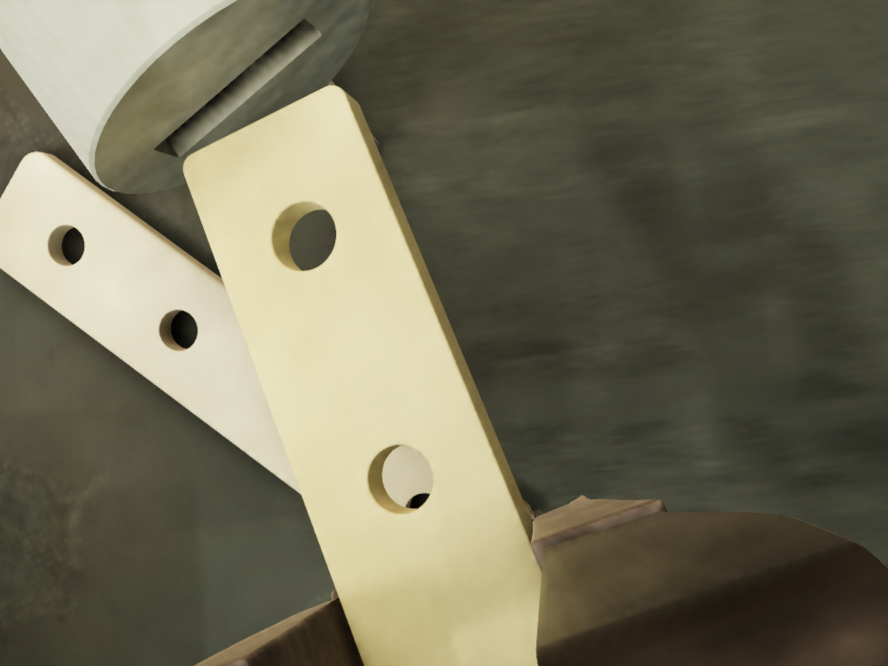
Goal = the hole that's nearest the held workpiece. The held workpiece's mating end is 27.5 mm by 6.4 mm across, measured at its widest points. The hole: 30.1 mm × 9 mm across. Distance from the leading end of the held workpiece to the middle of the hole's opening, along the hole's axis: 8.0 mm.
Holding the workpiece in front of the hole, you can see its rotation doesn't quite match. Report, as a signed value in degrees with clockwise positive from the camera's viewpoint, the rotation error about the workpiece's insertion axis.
-2 degrees
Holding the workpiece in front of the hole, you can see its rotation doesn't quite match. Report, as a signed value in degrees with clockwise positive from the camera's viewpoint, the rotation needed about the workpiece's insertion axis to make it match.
+2 degrees
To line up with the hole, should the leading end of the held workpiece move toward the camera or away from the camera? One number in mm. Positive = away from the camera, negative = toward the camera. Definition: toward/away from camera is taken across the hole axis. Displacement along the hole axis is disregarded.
4
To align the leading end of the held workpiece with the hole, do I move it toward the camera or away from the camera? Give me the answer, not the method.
Away
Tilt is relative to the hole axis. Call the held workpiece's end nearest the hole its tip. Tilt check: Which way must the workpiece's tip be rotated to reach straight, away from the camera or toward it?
The tip must be rotated 6° toward the camera.
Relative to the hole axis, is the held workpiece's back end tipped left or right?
Left
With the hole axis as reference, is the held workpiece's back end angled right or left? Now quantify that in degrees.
Left, 15 degrees
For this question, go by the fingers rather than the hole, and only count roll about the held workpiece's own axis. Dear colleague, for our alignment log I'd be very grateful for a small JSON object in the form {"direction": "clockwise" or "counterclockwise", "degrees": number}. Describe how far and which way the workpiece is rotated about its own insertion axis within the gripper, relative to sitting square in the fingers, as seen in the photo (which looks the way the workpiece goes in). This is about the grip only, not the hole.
{"direction": "counterclockwise", "degrees": 3}
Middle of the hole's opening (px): (238, 91)
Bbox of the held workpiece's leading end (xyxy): [178, 76, 350, 169]
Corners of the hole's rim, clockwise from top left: (153, 149), (304, 18), (322, 34), (179, 157)
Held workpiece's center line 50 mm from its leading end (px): (385, 441)
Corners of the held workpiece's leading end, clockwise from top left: (178, 159), (334, 76), (350, 90), (200, 169)
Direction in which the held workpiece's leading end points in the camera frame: [-0.36, -0.92, 0.16]
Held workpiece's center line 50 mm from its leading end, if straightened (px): (466, 397)
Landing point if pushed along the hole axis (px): (232, 82)
